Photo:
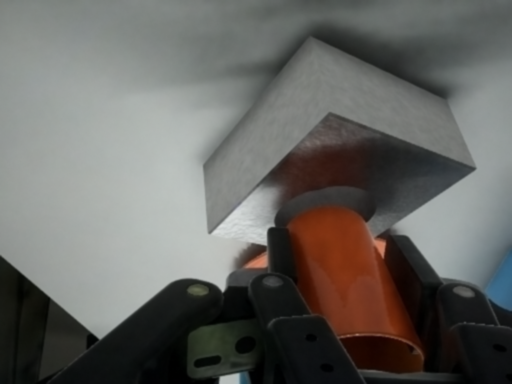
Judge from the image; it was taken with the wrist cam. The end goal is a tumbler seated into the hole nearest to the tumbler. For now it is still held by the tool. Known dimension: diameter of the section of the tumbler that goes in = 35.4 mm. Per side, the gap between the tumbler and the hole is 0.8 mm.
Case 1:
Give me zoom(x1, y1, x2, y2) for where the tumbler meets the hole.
zoom(202, 74, 512, 384)
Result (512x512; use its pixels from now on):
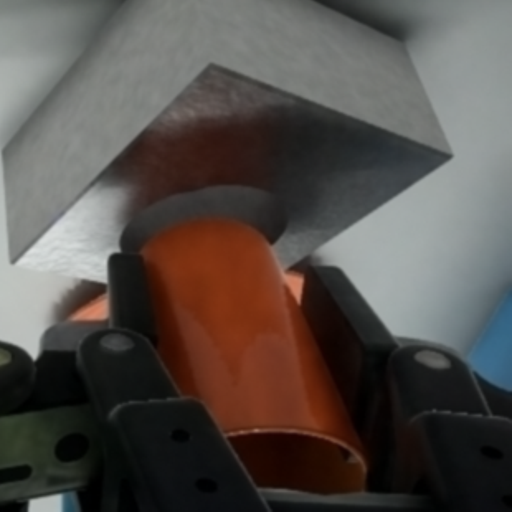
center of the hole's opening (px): (203, 234)
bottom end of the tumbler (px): (202, 267)
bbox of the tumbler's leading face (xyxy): [131, 215, 273, 314]
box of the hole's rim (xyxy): [119, 185, 288, 275]
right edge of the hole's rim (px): (289, 216)
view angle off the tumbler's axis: 48 degrees
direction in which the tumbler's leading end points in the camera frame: [-0.05, -0.66, 0.75]
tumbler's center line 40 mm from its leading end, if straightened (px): (242, 453)
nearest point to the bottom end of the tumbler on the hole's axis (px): (209, 261)

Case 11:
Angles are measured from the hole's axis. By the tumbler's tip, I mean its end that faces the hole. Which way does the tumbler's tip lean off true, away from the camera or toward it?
Away

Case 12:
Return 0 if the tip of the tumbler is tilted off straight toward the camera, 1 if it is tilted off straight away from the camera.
1

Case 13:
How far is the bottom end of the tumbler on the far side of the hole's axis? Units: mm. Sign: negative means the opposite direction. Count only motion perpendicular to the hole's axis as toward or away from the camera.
2.3
